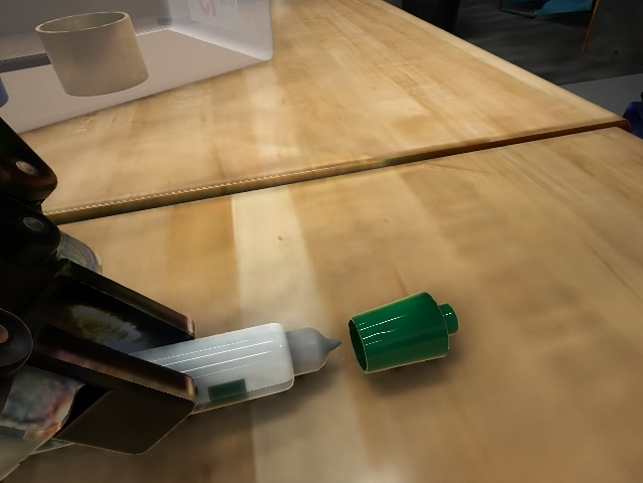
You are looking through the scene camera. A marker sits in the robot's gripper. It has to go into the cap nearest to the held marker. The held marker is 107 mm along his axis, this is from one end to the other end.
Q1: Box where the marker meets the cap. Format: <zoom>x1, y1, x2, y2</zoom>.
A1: <zoom>140, 210, 400, 470</zoom>
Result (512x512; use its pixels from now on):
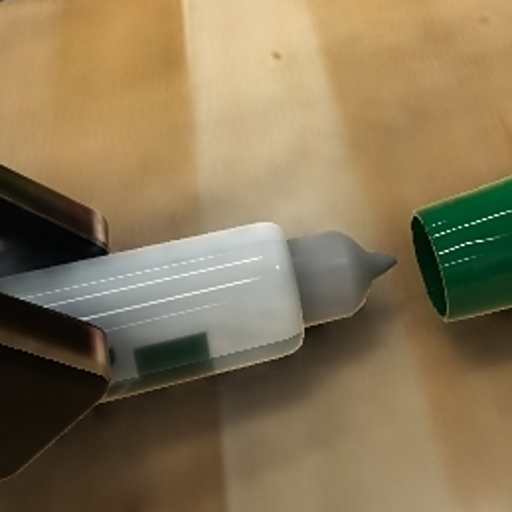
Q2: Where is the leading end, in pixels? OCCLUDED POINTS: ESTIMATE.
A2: (395, 259)
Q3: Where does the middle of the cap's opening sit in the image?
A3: (428, 265)
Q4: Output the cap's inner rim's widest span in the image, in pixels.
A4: 105 px
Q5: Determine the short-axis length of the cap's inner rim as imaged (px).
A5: 20 px
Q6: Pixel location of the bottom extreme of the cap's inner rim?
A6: (443, 317)
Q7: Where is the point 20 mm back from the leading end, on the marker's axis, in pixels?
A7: (254, 292)
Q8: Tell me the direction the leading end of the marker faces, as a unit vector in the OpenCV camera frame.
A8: [0.96, -0.16, 0.23]
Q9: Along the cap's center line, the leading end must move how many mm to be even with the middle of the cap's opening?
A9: 3 mm
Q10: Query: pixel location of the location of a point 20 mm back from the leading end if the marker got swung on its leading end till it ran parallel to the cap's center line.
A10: (255, 299)
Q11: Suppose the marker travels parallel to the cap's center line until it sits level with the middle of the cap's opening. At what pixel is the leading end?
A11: (418, 252)
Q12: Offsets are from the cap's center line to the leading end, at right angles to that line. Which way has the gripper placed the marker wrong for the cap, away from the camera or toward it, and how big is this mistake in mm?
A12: Away from the camera, 4 mm.
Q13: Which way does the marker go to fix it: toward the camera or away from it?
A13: Toward the camera, 4 mm.
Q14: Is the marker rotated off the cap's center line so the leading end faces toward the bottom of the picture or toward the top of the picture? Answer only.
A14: Down
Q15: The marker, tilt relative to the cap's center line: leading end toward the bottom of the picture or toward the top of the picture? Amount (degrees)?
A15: Down, 3 deg
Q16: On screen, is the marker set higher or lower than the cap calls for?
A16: higher
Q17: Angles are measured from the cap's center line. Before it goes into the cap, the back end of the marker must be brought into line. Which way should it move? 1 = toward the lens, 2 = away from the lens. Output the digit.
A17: 2
